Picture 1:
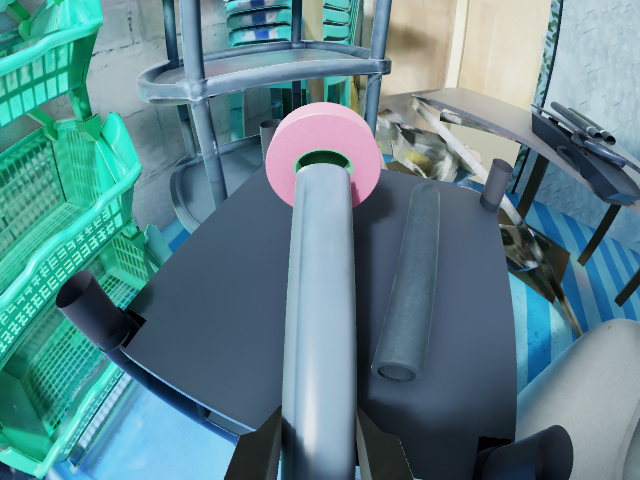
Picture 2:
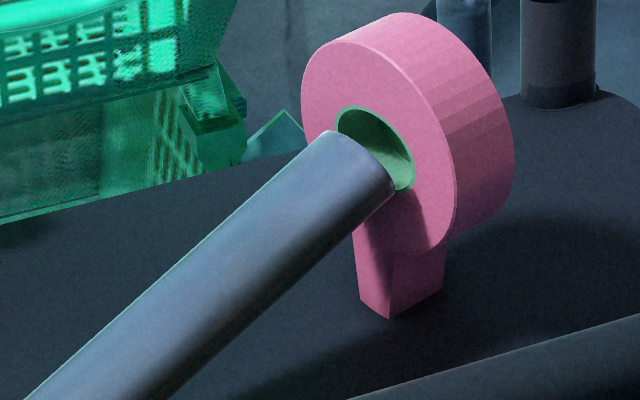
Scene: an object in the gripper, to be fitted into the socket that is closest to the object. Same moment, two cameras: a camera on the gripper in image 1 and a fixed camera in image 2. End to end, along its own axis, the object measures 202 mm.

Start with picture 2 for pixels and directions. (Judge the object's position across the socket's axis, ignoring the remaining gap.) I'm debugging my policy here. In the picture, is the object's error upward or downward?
Downward

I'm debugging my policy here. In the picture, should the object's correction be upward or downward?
Upward

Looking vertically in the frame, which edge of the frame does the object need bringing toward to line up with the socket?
The top edge

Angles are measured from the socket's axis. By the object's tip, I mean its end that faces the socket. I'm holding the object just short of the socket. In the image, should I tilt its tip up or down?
Down

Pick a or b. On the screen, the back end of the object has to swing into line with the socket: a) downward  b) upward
b

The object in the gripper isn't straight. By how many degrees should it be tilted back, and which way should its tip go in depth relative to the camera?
12.3°, tip away from the camera

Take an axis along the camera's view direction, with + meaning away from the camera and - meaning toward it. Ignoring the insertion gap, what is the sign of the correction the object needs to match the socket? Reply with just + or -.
-

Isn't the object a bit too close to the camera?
No
